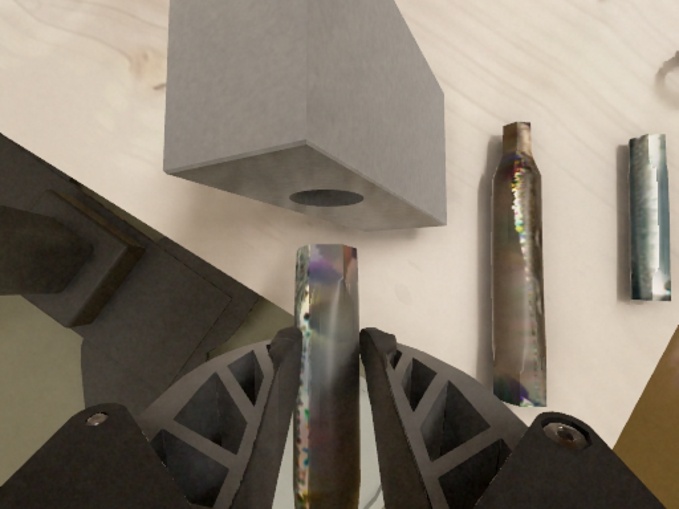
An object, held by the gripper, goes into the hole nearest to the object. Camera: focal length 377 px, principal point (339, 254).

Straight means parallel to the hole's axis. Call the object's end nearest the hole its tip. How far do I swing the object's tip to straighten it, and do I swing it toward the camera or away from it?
3°, toward the camera

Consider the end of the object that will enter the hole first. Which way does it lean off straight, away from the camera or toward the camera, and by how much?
Away from the camera, 3°

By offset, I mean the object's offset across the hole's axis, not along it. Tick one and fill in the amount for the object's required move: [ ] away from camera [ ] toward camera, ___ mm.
Toward camera, 6 mm

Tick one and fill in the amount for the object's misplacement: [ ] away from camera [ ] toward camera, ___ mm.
Away from camera, 6 mm
